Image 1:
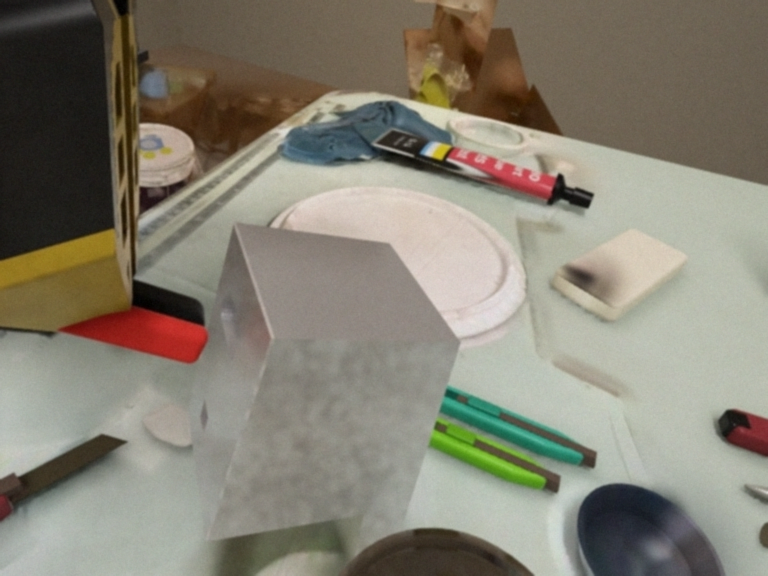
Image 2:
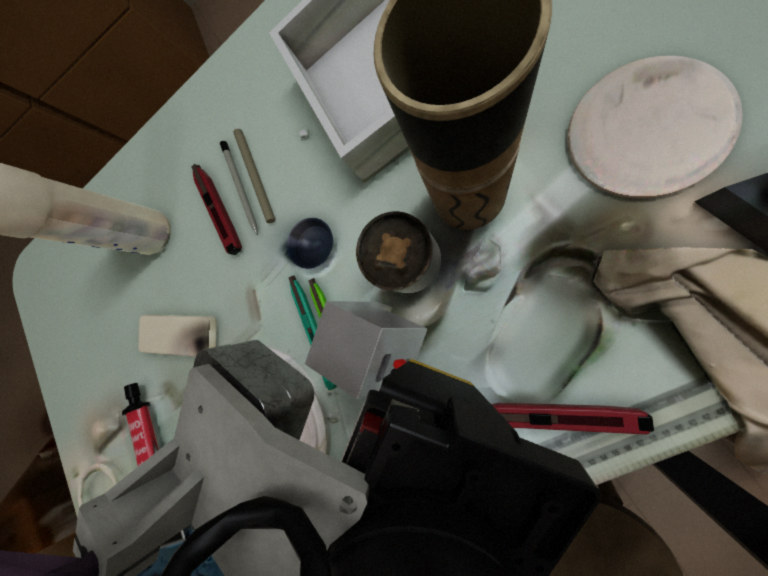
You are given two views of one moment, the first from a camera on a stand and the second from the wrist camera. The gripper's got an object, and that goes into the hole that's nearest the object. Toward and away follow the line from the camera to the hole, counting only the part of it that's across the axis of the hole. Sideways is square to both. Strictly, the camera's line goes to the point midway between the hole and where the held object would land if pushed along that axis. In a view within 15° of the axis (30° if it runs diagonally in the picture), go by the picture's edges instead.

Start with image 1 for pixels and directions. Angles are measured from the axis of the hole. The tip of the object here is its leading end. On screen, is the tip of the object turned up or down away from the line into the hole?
down

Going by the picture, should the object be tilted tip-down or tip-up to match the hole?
tip-up

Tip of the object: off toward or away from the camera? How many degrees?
Away, 2°

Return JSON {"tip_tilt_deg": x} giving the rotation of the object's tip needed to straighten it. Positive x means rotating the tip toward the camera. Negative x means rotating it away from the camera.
{"tip_tilt_deg": 2}

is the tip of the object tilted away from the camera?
yes

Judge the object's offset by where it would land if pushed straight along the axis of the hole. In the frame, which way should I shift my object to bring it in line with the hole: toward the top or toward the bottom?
top
